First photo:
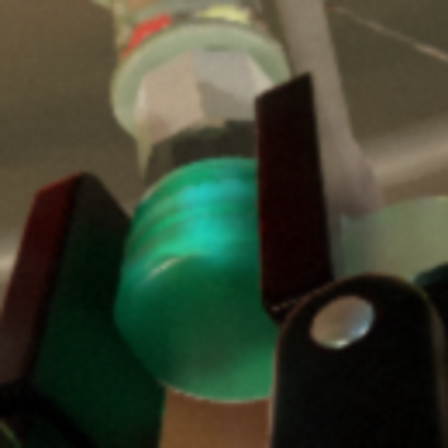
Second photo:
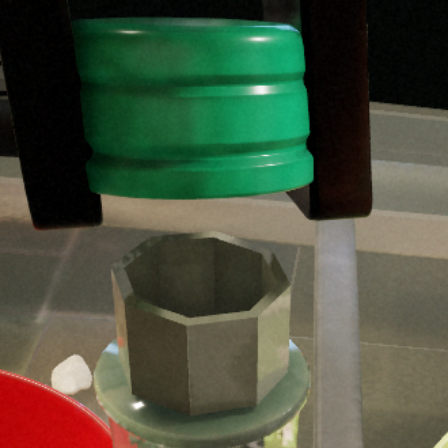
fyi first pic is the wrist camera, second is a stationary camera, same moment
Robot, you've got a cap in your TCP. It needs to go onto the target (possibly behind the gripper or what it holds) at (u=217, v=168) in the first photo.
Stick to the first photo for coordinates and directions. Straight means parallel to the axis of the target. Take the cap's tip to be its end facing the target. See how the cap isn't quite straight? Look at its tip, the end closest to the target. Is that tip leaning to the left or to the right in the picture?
Right
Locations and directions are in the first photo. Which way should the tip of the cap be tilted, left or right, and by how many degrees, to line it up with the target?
Left, 7.6 degrees
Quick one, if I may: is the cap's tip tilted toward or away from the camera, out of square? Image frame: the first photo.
Away
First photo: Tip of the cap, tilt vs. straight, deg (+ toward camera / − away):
-19.3°
